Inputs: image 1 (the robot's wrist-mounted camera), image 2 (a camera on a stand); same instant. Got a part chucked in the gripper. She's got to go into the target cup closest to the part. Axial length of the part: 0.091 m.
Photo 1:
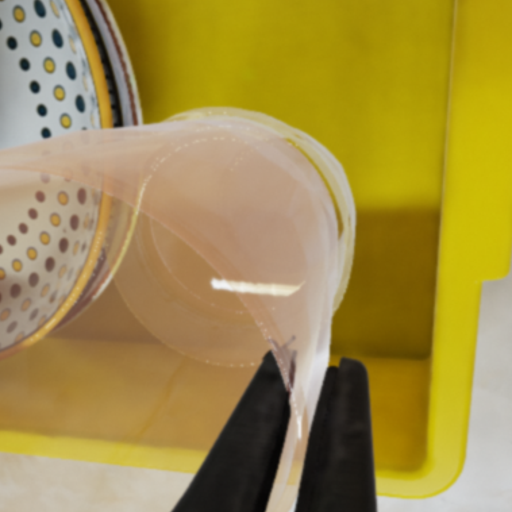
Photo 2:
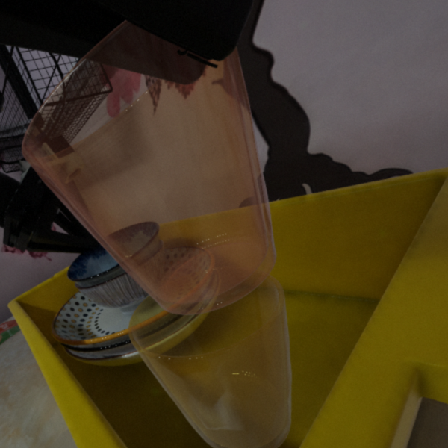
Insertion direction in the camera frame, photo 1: [0.23, -0.36, 0.90]
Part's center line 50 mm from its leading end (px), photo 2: [163, 188]
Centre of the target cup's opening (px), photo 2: [195, 303]

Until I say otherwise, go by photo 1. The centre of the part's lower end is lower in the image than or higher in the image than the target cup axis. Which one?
Higher
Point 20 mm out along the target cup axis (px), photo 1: [200, 261]
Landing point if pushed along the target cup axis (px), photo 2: [218, 297]
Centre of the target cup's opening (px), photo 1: [221, 247]

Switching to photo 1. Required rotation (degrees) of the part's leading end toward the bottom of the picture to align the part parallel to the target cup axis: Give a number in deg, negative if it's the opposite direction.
9

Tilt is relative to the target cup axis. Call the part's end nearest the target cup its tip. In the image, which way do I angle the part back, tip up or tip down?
Tip down

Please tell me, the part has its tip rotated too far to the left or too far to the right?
Too far to the right.

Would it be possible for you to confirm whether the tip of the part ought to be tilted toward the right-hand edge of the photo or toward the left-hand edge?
It ought to be tilted toward the left-hand edge.
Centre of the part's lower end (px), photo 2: [209, 274]
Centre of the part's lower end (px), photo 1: [234, 230]
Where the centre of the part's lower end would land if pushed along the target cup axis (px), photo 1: [248, 222]
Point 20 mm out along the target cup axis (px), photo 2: [183, 272]
